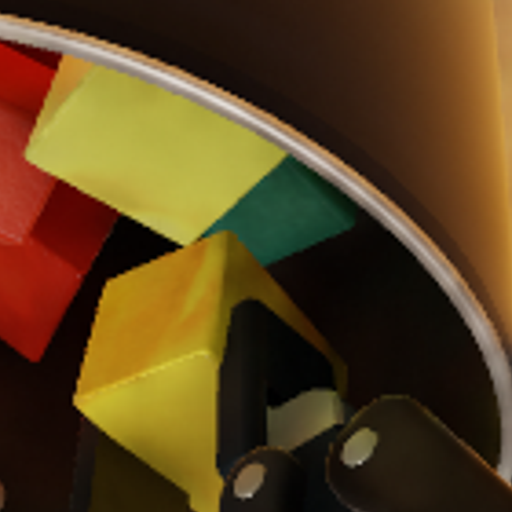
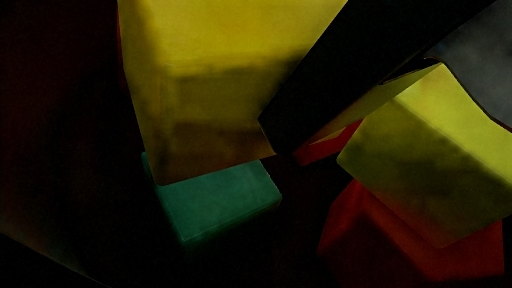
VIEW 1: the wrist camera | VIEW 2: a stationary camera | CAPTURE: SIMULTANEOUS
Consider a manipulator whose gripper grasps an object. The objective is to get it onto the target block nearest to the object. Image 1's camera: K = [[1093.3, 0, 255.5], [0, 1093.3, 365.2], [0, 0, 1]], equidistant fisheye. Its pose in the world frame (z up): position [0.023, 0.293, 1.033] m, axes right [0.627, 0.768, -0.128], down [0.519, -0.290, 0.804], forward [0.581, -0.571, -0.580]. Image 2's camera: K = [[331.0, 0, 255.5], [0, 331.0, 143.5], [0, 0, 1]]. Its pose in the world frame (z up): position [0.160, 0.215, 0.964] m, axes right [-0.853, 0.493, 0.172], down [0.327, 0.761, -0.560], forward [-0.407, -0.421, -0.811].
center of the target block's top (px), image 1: (250, 209)
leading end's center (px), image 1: (229, 323)
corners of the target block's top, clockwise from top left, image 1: (143, 192), (261, 129), (358, 228), (241, 278)
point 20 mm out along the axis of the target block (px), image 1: (237, 283)
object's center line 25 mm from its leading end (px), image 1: (212, 430)
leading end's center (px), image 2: (233, 104)
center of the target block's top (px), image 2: (211, 174)
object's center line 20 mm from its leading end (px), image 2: (259, 29)
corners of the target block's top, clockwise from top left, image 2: (138, 151), (235, 118), (285, 197), (181, 247)
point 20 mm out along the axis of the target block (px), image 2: (217, 134)
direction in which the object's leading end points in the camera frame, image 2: [-0.26, 0.51, 0.82]
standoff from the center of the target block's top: 32.0 mm
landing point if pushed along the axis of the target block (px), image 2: (220, 177)
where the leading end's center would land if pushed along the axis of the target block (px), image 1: (251, 200)
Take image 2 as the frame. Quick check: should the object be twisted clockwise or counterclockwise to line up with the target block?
counterclockwise
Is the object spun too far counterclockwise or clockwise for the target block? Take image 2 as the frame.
Clockwise
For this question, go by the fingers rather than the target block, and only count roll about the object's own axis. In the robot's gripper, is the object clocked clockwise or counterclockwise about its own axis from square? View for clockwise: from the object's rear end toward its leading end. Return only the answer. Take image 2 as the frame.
clockwise
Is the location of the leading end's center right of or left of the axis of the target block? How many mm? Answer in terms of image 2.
right, 2.6 mm
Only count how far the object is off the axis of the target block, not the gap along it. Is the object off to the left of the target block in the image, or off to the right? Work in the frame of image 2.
It's off to the right.
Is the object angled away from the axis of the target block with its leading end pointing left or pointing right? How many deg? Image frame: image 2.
left, 5.6 degrees
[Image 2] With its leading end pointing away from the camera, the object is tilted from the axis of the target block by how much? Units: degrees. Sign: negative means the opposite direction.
2.2
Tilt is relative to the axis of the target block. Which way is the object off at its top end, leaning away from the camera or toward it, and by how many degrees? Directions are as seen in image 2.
Toward the camera, 2.2°
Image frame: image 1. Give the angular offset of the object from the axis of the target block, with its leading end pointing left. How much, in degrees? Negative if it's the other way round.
0.9
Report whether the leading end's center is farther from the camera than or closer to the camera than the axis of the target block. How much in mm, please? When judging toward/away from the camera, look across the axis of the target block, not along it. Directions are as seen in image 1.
closer, 2.6 mm
